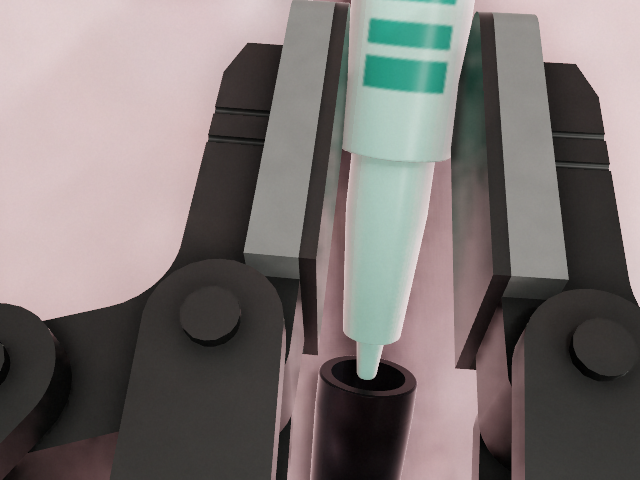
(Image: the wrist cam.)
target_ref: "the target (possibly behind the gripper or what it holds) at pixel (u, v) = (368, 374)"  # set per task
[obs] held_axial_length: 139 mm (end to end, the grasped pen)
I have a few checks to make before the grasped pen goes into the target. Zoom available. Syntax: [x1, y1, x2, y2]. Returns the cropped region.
[220, 210, 490, 480]
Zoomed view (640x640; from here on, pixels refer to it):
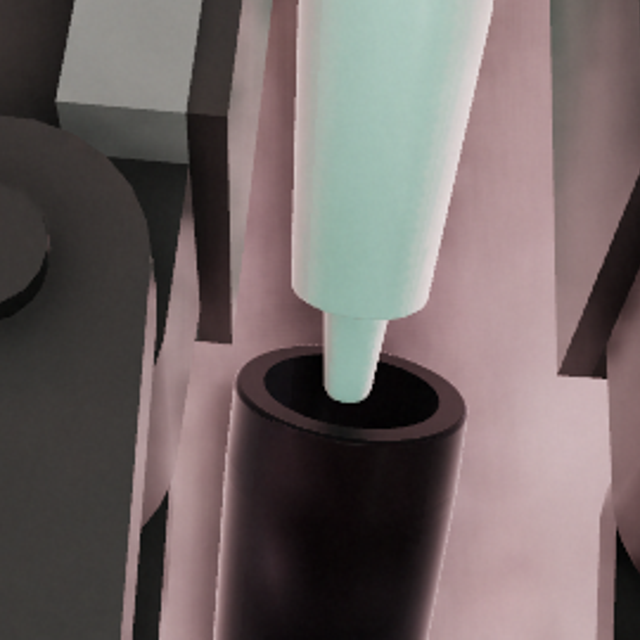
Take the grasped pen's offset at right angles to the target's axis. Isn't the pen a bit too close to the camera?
Yes
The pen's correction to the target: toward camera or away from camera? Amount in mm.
Away from camera, 3.0 mm.
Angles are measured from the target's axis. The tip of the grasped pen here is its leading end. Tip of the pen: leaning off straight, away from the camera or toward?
Away
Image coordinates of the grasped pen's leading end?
(346, 396)
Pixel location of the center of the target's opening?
(351, 389)
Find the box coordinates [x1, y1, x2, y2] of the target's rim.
[263, 354, 438, 429]
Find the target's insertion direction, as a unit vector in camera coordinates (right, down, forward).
[-0.11, 0.97, 0.23]
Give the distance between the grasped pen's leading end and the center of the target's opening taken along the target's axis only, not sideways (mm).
0.8
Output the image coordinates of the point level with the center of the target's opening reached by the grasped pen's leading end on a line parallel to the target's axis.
(344, 407)
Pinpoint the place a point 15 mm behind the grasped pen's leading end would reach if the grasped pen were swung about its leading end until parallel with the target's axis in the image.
(373, 184)
